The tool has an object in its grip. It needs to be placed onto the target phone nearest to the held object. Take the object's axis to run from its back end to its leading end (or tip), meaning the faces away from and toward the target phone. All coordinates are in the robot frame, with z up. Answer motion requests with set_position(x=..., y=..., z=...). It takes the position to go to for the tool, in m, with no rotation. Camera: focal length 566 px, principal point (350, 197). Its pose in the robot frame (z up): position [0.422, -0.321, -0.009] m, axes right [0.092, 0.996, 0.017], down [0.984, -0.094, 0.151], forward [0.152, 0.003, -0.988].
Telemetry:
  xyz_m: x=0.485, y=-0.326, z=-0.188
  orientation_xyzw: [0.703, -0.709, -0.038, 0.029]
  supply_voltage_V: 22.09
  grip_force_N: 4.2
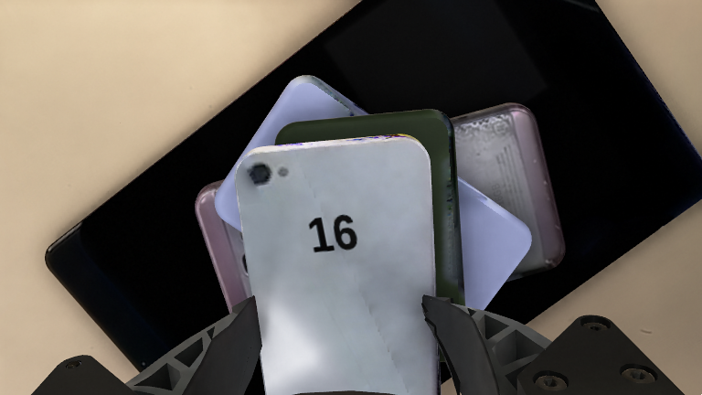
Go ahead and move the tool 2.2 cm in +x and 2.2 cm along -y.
set_position(x=0.507, y=-0.348, z=-0.188)

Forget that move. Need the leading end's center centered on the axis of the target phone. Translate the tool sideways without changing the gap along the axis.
set_position(x=0.472, y=-0.314, z=-0.188)
